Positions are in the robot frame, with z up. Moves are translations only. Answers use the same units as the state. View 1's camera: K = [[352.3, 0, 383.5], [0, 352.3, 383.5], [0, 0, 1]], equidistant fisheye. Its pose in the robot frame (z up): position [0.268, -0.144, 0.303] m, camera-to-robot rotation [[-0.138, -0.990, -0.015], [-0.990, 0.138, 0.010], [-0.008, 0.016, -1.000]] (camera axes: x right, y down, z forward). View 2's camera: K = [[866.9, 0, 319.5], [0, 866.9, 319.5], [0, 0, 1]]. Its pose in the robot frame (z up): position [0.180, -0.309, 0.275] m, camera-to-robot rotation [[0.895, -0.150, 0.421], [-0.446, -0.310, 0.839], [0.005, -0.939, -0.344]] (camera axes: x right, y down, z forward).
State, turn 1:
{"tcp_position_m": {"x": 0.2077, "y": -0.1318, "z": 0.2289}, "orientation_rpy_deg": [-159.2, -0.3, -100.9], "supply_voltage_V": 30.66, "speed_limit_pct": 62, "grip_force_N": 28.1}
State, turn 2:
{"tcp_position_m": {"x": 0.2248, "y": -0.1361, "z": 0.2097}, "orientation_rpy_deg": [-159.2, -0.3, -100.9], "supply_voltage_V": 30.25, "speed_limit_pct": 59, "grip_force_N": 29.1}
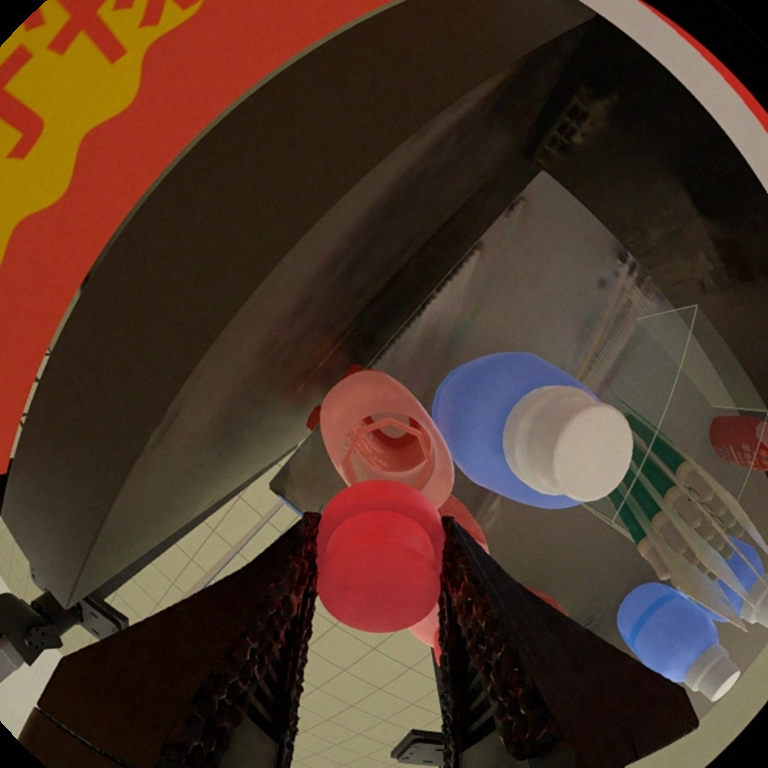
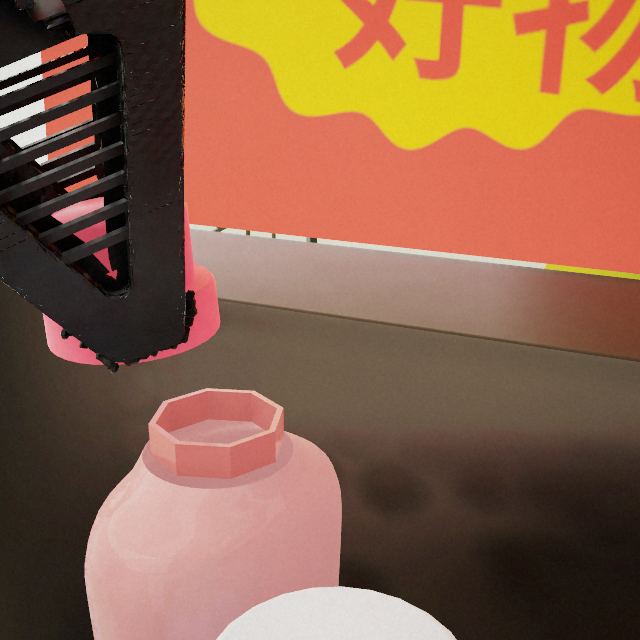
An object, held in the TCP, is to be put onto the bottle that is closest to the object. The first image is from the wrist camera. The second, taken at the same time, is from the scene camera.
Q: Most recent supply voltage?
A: 30.25 V
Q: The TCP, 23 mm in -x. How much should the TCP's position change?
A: {"x": -0.0230, "y": 0.0000, "z": 0.0000}
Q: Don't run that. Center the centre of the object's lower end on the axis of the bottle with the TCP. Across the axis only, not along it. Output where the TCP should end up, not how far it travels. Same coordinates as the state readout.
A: {"x": 0.2410, "y": -0.1405, "z": 0.2097}
